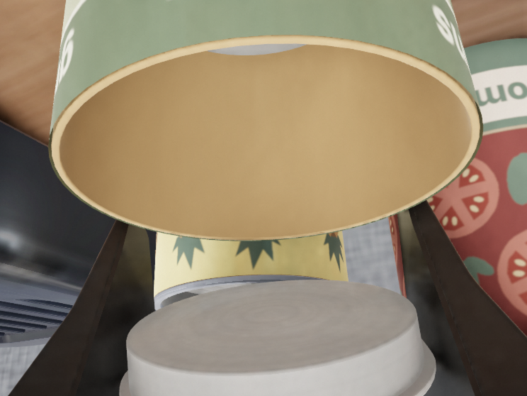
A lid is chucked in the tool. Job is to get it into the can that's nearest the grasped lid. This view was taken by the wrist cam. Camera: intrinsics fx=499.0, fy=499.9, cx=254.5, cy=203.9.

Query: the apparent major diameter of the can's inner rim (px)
409 px
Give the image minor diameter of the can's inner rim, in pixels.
193 px
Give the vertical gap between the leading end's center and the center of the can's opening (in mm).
14.9 mm
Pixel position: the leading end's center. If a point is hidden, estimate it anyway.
(269, 313)
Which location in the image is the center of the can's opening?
(265, 176)
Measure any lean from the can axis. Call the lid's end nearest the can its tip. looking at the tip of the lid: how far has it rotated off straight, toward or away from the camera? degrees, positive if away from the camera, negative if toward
-27°
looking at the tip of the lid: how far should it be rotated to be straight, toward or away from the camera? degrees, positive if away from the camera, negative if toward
+27°
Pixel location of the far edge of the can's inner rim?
(267, 238)
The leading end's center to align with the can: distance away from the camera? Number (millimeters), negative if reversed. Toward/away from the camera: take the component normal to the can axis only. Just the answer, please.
-34.8
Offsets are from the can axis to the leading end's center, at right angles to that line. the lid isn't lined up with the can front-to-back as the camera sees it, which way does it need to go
forward, toward the camera
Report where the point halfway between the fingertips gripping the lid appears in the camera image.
(270, 208)
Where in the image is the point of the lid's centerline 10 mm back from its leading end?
(274, 360)
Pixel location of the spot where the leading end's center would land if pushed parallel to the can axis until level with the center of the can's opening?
(266, 245)
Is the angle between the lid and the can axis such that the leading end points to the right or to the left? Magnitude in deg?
left, 3°
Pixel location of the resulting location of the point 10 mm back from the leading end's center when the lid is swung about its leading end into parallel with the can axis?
(272, 363)
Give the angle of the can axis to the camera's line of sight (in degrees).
64°
